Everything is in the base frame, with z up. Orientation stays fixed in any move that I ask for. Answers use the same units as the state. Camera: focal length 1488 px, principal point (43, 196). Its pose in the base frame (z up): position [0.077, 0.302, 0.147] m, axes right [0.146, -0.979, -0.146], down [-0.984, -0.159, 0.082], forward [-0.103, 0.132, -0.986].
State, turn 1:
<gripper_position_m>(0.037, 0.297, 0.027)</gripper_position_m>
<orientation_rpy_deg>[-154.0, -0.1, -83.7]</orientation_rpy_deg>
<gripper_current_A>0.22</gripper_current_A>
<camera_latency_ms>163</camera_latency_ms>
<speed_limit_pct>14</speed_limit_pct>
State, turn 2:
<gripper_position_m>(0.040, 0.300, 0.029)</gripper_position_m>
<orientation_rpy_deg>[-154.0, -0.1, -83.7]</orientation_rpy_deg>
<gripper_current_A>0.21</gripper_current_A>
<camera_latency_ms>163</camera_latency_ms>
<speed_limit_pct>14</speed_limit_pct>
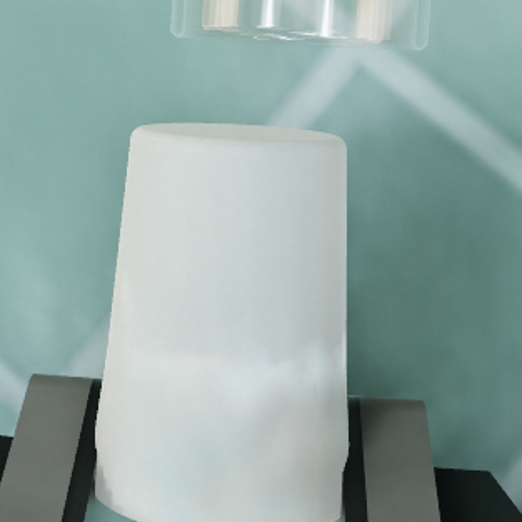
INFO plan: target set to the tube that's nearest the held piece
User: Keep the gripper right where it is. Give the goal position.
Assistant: (0.040, 0.300, 0.029)
